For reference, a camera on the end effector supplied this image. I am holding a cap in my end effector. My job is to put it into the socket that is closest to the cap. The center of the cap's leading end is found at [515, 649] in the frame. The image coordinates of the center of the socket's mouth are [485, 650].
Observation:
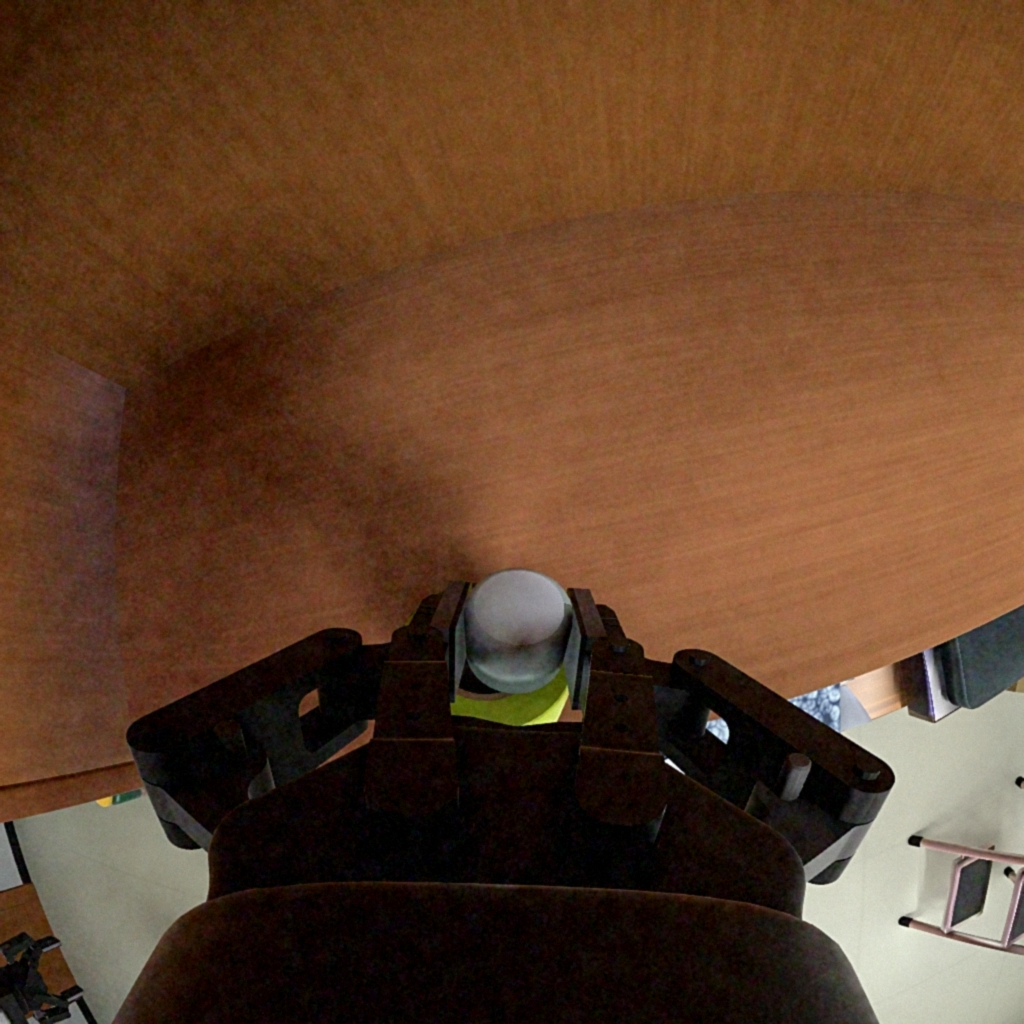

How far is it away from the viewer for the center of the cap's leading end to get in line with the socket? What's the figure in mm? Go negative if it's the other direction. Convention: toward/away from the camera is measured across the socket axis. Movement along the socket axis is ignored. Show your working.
Leading end at [515, 649], socket at [485, 650]
Gap along the axis ≈ 3.7 mm
Pushed straight in, it lands at [514, 655]
Its miss has a component of 2.7 px toward the viewer
Scale that way ≈ 2.65 px/mm
Offset = 2.7 / 2.65 = 1.0 mm
Answer: 1.0

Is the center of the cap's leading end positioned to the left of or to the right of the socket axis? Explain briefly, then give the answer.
Leading end at [515, 649], socket at [485, 650]
Gap along the axis ≈ 3.7 mm
Pushed straight in, it lands at [514, 655]
Its miss has a component of 29.7 px to the right
Scale that way ≈ 3.13 px/mm
Offset = 29.7 / 3.13 = 9.5 mm
Answer: right

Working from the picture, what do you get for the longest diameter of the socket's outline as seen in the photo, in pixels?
98

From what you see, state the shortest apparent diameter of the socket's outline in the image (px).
83

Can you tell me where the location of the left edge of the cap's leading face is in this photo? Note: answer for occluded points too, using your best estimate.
[465, 646]

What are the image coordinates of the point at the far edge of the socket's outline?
[488, 611]

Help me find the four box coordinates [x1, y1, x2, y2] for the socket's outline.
[435, 611, 534, 694]

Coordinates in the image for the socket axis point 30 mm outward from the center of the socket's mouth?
[486, 593]

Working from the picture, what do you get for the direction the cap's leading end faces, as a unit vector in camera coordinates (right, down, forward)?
[-0.04, 0.71, 0.70]

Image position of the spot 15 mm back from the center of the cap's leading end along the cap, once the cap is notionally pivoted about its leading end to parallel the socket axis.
[518, 622]
